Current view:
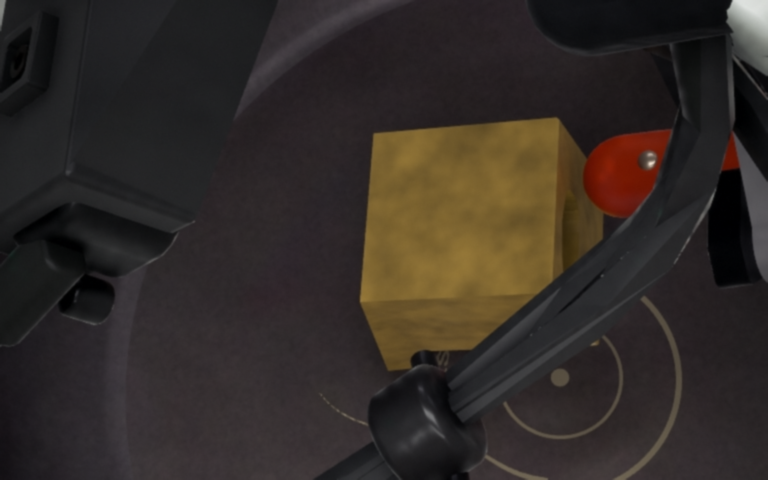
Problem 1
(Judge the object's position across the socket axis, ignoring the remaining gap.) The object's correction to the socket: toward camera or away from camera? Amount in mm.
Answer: Toward camera, 5.7 mm.
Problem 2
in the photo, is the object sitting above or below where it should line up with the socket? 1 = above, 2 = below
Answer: 1
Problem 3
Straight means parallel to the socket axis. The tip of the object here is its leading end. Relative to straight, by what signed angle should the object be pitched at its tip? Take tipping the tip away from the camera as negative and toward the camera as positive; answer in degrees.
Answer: +4°
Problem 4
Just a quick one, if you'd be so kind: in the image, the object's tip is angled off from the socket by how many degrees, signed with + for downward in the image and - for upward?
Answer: +3°
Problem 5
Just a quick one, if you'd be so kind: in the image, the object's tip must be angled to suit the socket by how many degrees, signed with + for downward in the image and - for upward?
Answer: -3°
